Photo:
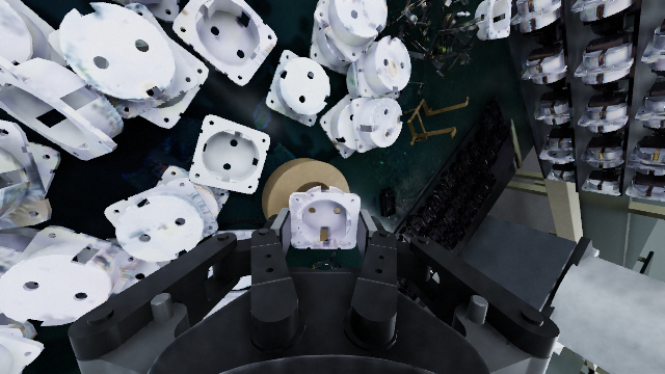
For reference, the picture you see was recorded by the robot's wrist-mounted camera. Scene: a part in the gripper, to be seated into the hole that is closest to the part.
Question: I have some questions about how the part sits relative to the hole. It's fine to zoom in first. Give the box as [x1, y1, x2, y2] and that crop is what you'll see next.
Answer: [270, 140, 380, 250]
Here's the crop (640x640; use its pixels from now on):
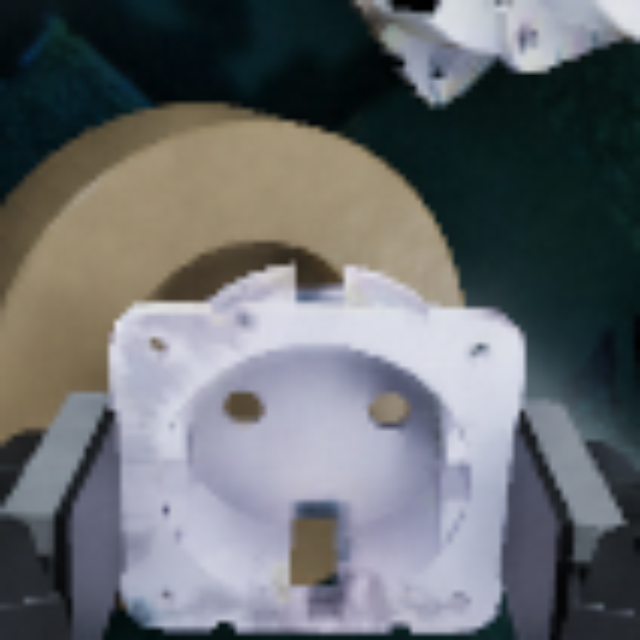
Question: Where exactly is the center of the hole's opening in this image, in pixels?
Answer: (248, 379)
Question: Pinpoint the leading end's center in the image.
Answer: (316, 403)
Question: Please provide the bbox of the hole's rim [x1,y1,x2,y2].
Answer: [110, 242, 373, 512]
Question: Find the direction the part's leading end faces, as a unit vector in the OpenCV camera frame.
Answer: [-0.03, -0.41, 0.91]
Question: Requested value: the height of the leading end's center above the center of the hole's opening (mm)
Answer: 23.7
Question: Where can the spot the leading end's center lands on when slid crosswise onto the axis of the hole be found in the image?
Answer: (318, 432)
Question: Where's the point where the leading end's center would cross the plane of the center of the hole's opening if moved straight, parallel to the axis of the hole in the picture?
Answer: (246, 354)
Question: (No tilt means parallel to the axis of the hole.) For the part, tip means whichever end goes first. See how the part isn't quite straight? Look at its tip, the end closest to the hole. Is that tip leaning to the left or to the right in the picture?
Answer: Right
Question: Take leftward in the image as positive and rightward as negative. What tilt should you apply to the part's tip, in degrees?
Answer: 26°
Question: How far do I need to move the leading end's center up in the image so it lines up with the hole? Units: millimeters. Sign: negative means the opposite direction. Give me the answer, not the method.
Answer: -4.0
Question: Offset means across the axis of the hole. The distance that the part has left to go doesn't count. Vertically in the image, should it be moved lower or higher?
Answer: Lower
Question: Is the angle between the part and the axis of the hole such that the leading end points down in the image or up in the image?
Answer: up
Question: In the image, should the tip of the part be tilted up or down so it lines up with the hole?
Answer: down
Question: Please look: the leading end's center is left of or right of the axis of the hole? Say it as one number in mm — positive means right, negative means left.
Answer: -0.3
